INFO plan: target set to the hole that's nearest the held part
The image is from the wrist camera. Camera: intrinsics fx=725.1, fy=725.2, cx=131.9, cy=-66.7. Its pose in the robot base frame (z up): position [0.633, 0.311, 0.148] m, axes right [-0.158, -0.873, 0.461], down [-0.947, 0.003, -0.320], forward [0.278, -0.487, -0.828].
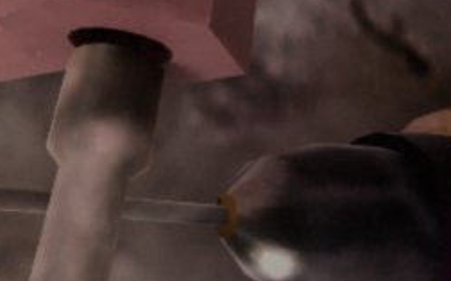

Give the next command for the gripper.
Swing the held part's back end 9° away from the viewer, pivoting on its leading end. Move the held part 4.6 mm toward the viewer. Then slide it straight in.

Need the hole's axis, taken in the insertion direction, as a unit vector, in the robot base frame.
[0.93, -0.37, 0.00]

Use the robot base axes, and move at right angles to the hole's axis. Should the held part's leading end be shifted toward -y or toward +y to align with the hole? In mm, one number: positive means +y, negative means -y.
1.9

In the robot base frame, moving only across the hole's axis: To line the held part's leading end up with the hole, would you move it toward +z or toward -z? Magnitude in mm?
+z, 4.2 mm

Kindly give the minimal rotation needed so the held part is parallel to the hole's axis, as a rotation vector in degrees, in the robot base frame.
[-3, -7, 5]

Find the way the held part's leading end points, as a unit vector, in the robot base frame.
[0.89, -0.45, -0.13]

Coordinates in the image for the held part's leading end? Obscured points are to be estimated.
(117, 67)

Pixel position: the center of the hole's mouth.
(120, 47)

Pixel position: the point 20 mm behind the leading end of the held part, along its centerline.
(79, 236)

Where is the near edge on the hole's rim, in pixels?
(123, 30)

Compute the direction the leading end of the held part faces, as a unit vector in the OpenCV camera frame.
[0.19, -0.80, 0.57]

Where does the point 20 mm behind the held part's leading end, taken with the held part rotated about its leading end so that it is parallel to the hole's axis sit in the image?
(83, 241)

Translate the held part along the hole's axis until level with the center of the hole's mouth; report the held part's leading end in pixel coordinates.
(119, 58)

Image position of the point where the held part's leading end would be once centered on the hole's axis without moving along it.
(118, 56)

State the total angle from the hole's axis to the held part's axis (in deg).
9°
